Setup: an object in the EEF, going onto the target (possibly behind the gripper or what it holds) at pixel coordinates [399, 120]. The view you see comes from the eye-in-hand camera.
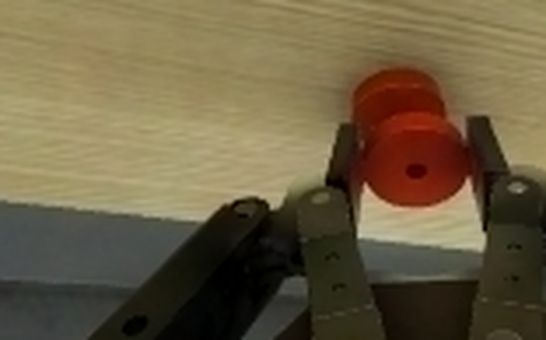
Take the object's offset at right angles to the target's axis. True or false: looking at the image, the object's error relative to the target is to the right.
True

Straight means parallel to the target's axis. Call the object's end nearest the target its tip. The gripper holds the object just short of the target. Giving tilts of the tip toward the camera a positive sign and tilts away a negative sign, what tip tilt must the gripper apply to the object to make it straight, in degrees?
+11°

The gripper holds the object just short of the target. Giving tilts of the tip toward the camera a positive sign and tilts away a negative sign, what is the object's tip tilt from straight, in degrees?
-11°
